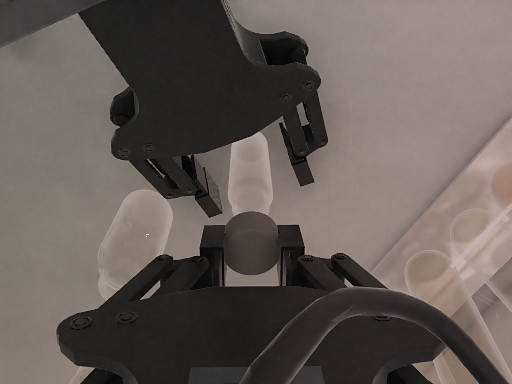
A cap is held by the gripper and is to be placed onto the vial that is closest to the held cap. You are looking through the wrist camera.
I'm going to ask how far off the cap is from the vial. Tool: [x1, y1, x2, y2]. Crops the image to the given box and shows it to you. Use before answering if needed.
[180, 130, 340, 290]
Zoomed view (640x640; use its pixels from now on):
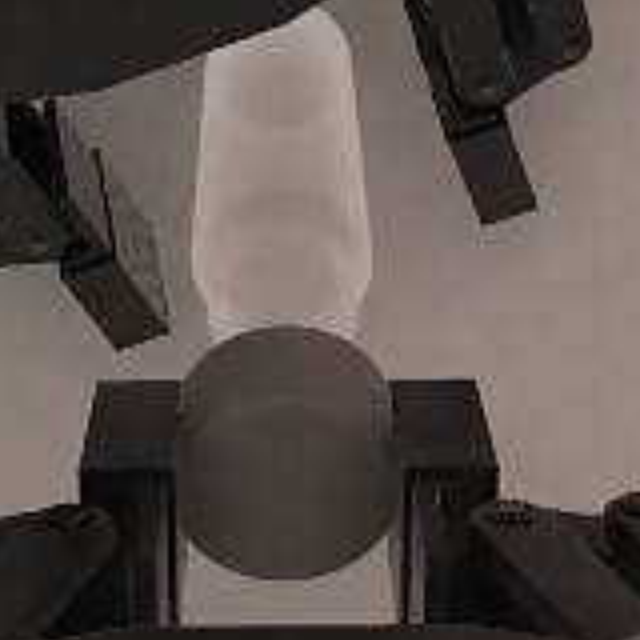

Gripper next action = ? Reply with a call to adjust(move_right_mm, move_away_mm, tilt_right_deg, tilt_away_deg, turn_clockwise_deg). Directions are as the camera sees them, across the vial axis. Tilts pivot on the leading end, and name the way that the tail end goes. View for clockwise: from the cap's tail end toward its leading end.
adjust(0.1, 5.7, 1, -5, 0)
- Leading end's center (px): [284, 413]
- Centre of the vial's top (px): [283, 317]
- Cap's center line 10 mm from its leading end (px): [285, 480]
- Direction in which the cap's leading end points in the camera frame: [-0.01, -0.51, 0.86]
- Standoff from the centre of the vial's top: 30 mm
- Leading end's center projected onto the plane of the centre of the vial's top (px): [281, 269]
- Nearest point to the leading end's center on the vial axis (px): [287, 466]
